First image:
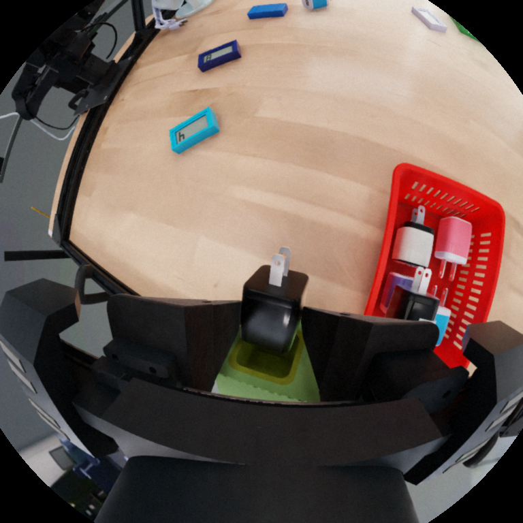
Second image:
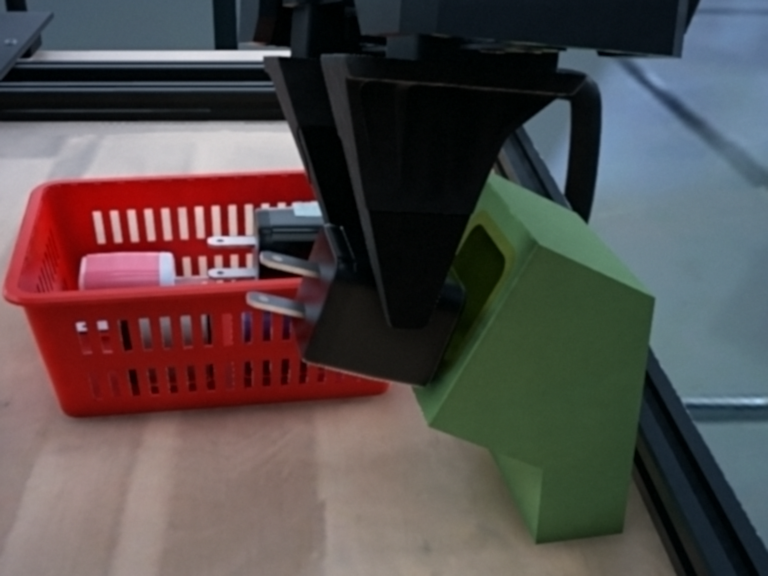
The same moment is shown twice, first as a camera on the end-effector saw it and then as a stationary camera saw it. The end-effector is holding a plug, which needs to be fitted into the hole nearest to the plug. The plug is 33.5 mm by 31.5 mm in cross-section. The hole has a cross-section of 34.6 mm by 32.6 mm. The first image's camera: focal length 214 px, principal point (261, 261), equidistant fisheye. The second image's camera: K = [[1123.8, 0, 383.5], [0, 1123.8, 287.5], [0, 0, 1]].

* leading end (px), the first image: (270, 333)
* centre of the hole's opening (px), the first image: (269, 349)
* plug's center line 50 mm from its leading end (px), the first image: (281, 261)
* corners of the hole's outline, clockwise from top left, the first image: (254, 322), (301, 335), (287, 380), (232, 362)
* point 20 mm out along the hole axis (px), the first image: (271, 328)
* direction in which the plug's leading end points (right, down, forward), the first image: [-0.08, 0.91, 0.40]
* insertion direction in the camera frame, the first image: [-0.04, 0.84, 0.54]
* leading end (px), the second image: (439, 320)
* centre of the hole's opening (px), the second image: (462, 290)
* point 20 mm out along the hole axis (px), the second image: (403, 264)
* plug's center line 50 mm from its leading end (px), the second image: (274, 282)
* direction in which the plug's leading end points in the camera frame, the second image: [0.92, 0.22, 0.32]
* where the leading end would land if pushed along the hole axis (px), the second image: (447, 323)
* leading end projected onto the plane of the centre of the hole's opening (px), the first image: (270, 335)
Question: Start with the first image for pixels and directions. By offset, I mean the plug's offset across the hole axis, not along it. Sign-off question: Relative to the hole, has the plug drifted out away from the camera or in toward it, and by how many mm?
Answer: Out away from the camera, 10.7 mm
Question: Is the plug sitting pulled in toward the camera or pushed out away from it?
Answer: Pushed out away from the camera, 10.7 mm.
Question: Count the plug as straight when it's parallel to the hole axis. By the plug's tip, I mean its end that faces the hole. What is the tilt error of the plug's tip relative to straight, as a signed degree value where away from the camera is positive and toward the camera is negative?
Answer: -9°
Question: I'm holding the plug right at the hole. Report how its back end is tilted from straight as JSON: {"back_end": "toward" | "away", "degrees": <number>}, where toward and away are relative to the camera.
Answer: {"back_end": "away", "degrees": 9}
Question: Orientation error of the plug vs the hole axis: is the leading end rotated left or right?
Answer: left
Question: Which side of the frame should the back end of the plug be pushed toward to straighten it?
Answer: Left
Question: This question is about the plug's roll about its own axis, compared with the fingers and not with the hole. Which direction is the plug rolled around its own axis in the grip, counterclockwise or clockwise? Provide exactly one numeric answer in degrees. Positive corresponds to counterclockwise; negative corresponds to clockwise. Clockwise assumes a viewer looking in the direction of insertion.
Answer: -16
